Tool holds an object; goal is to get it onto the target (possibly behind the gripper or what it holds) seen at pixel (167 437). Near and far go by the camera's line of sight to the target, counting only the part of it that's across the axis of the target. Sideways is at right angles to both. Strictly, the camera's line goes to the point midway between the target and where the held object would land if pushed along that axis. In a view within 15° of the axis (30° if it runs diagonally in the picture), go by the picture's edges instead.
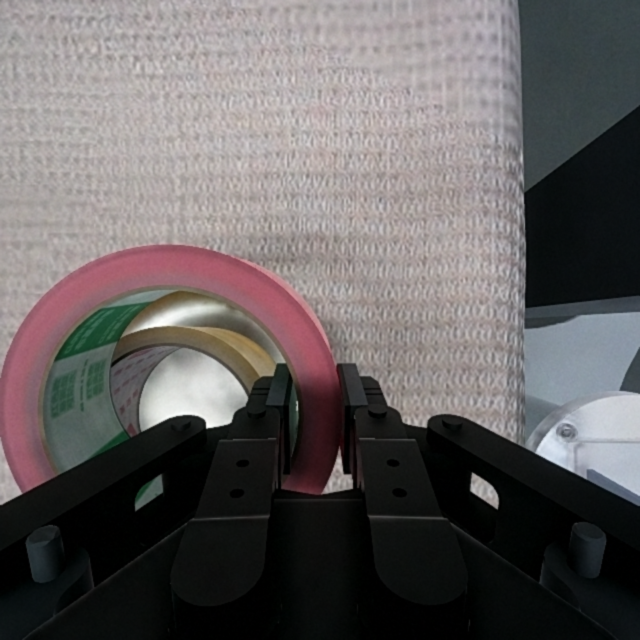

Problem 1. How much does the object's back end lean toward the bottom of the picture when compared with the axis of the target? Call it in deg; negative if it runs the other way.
7.8

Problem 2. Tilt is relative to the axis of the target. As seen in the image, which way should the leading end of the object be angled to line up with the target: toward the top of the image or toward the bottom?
bottom

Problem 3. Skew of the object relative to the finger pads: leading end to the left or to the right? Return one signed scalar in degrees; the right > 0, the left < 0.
-0.4

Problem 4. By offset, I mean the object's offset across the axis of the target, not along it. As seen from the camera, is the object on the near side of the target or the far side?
near

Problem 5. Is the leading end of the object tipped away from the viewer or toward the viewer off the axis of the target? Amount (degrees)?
1.0 degrees away

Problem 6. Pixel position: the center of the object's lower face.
(206, 382)

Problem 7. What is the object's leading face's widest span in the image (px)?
258

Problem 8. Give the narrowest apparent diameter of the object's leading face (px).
249

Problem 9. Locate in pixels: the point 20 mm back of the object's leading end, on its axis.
(193, 395)

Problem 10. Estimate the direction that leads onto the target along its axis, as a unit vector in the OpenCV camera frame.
[0.06, 0.02, 1.00]

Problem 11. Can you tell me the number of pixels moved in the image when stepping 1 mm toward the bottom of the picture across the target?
2.4

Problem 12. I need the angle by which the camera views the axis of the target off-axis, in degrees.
26.0

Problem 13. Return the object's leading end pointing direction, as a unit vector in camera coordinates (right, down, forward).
[-0.02, -0.09, 1.00]

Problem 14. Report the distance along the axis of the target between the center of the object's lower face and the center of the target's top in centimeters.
0.74 cm

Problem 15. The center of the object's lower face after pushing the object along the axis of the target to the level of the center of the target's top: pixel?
(212, 380)

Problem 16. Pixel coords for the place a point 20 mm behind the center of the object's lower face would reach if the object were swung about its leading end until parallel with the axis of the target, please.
(188, 389)

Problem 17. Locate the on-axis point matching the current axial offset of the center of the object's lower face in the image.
(159, 441)

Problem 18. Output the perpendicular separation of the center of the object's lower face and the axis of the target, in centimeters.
3.03
